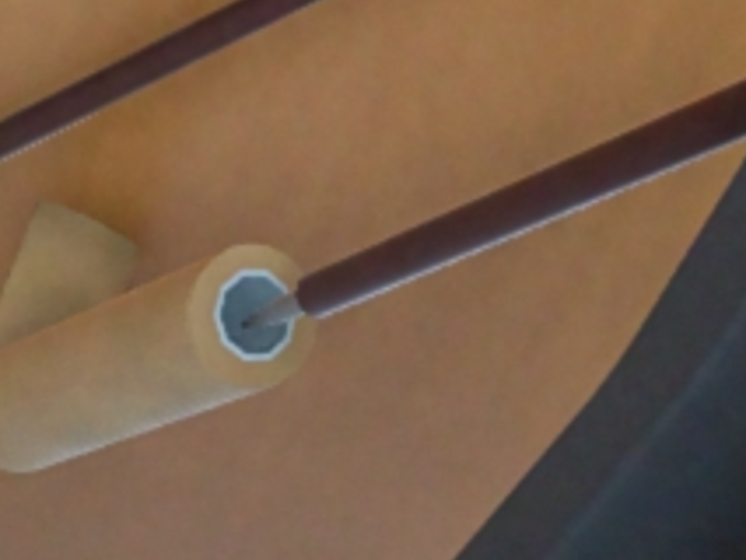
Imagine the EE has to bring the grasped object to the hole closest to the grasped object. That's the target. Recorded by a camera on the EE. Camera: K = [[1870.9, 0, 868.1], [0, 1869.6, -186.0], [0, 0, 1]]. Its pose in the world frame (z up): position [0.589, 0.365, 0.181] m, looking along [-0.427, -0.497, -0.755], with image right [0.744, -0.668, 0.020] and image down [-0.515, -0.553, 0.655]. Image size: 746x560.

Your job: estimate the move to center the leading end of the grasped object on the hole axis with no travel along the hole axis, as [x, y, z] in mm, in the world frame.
[0.4, -1.1, -1.8]

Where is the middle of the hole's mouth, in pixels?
(255, 314)

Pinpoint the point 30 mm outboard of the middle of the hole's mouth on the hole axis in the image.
(455, 235)

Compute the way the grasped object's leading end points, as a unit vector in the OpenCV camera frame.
[-0.72, 0.39, 0.58]

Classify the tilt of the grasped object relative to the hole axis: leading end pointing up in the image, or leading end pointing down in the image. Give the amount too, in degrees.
1° down

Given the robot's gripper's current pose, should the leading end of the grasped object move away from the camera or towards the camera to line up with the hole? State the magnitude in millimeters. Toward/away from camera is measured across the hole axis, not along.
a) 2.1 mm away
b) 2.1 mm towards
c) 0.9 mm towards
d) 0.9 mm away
a

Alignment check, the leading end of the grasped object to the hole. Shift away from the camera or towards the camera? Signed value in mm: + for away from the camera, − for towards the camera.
2.1

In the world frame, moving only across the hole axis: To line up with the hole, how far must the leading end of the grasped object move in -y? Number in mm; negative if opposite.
1.1

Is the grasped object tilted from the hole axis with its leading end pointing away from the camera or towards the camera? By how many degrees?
0°

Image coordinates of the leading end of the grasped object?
(241, 326)

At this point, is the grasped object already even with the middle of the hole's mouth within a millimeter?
Yes

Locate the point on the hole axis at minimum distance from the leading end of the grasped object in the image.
(259, 313)

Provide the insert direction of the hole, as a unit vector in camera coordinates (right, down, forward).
[-0.73, 0.37, 0.57]

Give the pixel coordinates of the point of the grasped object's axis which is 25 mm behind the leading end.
(402, 256)

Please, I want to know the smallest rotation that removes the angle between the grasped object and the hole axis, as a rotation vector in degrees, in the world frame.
[0, -1, -1]

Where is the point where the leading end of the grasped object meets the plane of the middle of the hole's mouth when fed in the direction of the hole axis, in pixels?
(238, 328)
